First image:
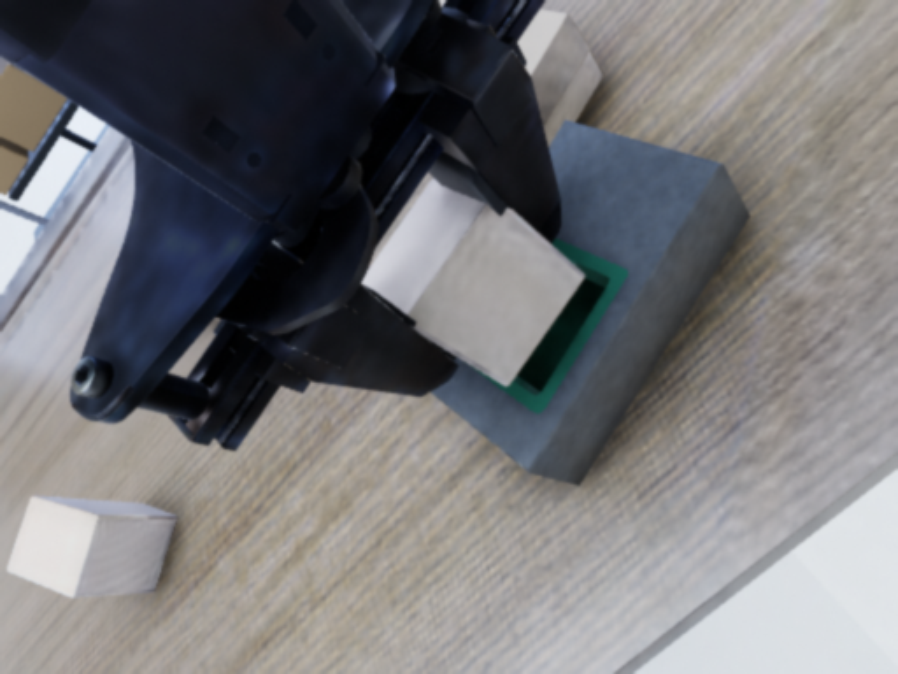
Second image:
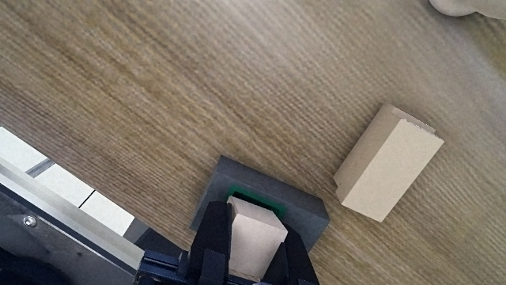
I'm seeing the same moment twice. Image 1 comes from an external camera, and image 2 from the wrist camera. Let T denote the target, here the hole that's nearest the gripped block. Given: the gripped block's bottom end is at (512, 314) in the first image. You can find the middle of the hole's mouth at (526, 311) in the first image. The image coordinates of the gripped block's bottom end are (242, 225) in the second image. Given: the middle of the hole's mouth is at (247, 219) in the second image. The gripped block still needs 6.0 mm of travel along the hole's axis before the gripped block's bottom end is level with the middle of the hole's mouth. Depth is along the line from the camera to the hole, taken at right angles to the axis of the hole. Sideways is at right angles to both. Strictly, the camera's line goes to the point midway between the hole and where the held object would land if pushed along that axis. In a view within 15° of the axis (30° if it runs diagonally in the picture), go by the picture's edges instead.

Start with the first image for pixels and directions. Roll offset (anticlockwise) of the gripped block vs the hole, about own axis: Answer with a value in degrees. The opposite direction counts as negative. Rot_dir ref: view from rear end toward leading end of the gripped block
0

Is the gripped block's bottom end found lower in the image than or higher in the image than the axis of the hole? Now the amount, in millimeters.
lower, 2.4 mm

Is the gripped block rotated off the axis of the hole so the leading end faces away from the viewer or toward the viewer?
toward

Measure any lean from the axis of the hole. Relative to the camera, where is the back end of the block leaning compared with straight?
Away from the camera

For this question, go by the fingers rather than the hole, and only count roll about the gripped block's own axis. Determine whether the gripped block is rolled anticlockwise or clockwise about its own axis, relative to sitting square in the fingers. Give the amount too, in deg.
clockwise, 1 degree

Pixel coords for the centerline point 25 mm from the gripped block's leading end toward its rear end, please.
(436, 254)

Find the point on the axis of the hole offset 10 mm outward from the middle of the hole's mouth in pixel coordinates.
(505, 297)

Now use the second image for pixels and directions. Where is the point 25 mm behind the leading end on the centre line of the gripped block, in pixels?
(250, 243)

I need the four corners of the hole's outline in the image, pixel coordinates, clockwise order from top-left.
(234, 190), (280, 210), (259, 246), (214, 228)

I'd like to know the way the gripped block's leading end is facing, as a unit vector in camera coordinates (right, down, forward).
[-0.21, -0.12, 0.97]

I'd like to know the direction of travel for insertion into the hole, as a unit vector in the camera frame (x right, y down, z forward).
[0.01, -0.35, 0.94]

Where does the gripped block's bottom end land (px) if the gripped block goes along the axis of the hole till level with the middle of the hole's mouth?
(242, 219)

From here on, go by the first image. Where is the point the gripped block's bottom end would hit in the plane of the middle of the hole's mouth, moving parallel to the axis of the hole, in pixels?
(525, 321)
